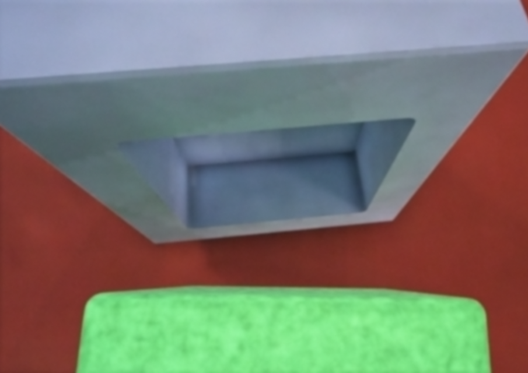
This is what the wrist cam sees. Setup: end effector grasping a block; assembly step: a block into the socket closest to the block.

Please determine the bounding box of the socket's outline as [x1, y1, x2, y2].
[111, 116, 418, 229]

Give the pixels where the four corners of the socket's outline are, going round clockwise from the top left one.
(111, 142), (418, 116), (365, 212), (188, 229)

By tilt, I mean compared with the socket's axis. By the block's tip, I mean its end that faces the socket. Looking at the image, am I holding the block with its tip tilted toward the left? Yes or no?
No

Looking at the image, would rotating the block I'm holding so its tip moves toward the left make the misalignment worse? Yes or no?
No

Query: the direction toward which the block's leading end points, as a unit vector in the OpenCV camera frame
[0.01, -0.97, 0.23]

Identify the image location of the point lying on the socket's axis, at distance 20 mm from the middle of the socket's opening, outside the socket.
(281, 264)

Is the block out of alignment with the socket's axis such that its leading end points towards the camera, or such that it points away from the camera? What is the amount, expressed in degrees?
Towards, 9.0°

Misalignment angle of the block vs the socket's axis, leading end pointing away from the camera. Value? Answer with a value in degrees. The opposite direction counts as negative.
-9.0

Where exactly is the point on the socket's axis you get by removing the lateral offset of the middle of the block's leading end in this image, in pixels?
(284, 296)

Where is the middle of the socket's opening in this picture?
(274, 187)

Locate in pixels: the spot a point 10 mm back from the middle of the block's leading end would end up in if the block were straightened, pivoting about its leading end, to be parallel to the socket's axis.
(293, 341)

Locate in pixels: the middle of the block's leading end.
(288, 290)

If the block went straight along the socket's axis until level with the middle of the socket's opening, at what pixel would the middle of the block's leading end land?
(277, 171)

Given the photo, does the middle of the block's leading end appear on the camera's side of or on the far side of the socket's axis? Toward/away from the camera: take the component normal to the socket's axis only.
Camera's side

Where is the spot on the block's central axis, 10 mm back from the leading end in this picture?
(287, 341)

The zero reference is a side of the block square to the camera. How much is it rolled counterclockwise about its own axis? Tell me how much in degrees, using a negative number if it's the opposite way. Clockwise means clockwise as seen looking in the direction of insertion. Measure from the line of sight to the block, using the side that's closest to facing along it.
0.3

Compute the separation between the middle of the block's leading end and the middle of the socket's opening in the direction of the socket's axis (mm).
27.5 mm

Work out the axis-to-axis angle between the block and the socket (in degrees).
11.2°
